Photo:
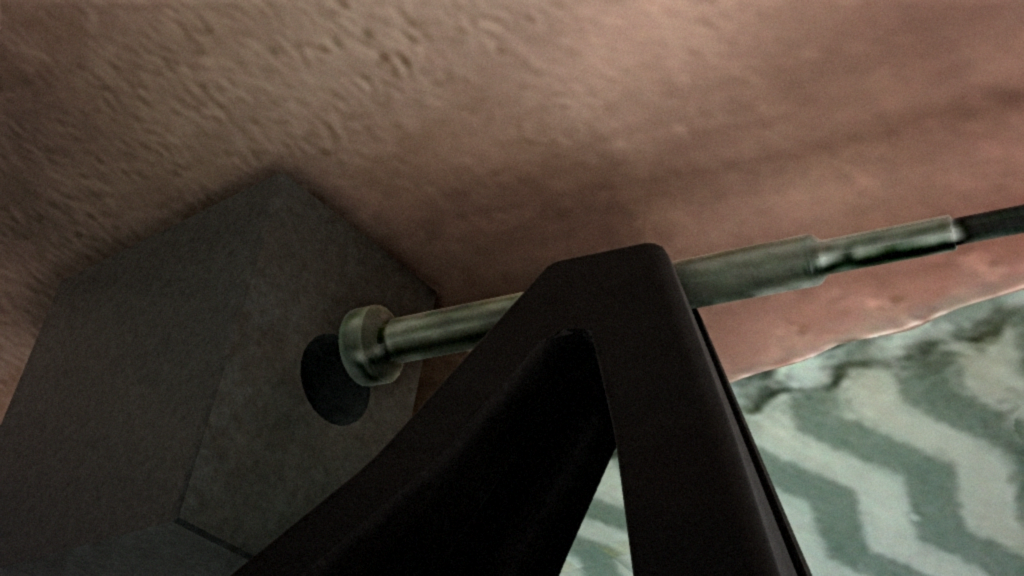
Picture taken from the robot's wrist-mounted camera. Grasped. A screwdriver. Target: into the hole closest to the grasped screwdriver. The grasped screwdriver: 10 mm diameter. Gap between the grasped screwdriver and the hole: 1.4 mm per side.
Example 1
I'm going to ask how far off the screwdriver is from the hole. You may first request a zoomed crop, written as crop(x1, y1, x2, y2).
crop(150, 176, 550, 576)
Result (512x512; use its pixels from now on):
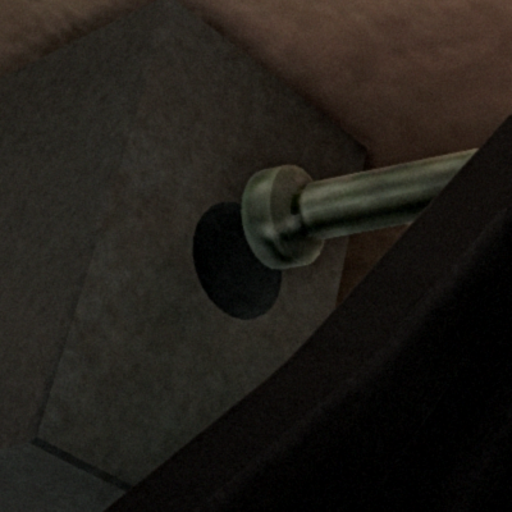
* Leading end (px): (264, 220)
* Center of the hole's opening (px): (238, 260)
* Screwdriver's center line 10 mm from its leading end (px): (349, 204)
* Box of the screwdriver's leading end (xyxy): [235, 171, 292, 270]
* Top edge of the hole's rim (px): (218, 202)
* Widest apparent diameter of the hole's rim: 122 px
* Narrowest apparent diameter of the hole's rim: 85 px
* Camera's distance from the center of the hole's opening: 17.0 cm
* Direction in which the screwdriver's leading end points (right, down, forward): [-0.88, 0.18, 0.43]
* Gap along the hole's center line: 10 mm
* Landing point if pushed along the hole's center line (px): (198, 244)
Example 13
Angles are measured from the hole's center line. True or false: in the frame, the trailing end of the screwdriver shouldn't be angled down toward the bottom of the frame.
True
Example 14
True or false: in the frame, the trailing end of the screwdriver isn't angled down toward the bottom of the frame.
False
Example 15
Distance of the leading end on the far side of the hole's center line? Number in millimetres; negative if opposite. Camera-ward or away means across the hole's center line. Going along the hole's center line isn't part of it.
-5
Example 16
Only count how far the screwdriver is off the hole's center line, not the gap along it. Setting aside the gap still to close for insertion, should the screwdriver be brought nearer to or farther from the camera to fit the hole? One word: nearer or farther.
farther
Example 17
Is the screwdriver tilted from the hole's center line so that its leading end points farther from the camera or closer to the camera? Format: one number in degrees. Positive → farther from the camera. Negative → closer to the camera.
-9.2
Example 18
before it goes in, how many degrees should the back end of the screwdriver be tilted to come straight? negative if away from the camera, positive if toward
+9.2°
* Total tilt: 11.5 degrees
